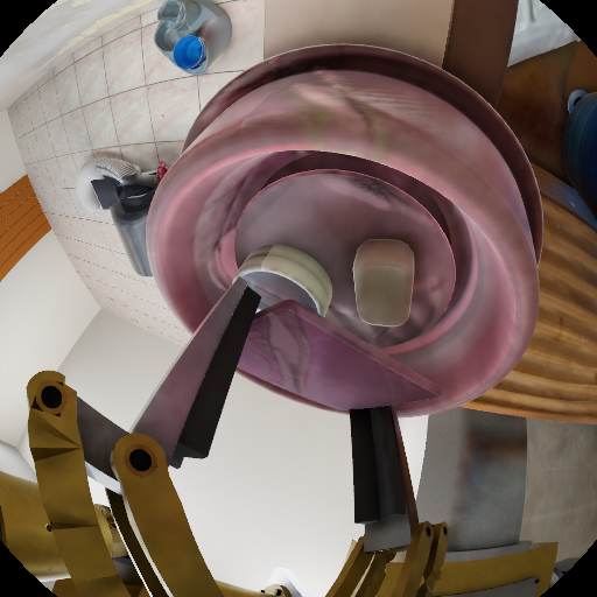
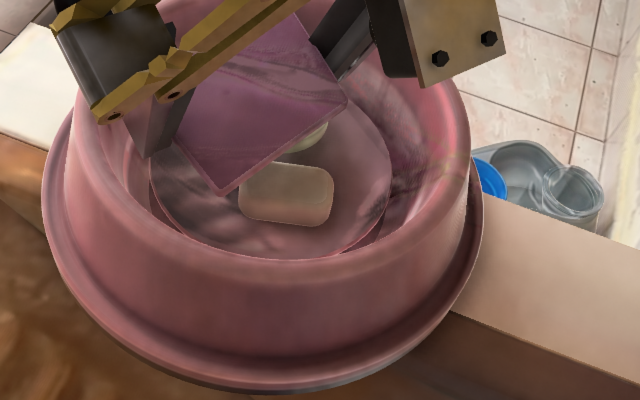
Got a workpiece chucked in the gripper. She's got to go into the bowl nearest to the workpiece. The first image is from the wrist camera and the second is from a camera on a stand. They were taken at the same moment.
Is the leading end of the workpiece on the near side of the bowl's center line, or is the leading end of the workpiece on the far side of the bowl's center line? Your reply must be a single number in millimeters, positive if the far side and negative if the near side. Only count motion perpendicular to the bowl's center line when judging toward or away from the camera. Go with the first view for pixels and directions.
13.0
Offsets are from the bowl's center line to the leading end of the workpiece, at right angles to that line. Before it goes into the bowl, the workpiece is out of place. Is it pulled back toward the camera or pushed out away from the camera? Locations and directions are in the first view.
Pushed out
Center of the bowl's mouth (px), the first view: (315, 343)
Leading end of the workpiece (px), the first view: (313, 362)
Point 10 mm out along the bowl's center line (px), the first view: (308, 364)
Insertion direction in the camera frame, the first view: [0.31, -0.72, 0.63]
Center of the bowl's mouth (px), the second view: (278, 104)
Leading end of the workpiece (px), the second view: (248, 92)
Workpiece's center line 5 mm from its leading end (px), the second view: (249, 84)
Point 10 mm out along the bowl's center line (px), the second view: (280, 88)
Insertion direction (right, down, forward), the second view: [-0.13, 0.56, 0.82]
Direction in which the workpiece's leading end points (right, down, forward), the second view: [-0.13, 0.57, 0.82]
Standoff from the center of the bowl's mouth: 1.9 mm
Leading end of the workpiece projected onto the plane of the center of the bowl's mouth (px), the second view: (248, 95)
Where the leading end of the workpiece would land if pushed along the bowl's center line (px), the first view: (314, 359)
